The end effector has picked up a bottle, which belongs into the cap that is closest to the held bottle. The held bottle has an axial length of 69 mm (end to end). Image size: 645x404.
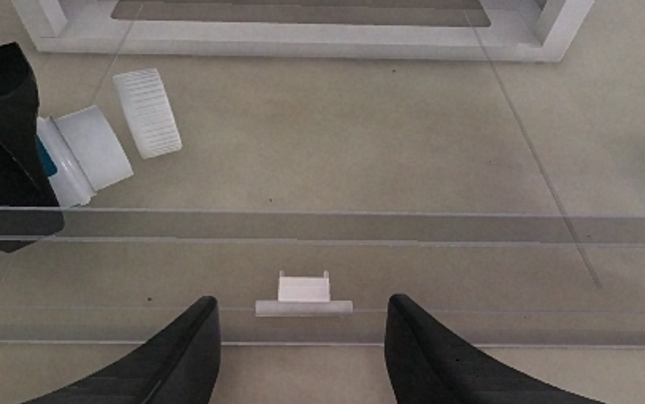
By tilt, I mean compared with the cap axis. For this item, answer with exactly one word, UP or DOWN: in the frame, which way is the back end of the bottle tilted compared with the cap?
DOWN
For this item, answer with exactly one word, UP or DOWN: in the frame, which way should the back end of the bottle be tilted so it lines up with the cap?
UP
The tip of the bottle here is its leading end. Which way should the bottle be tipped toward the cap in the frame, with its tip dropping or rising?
dropping
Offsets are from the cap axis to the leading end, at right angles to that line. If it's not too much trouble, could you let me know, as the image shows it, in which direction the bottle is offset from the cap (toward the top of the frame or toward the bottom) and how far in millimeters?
Toward the bottom of the frame, 7 mm
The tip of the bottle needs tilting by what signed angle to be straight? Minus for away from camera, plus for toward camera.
+10.7°
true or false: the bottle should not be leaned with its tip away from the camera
true
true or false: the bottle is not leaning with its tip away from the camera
false
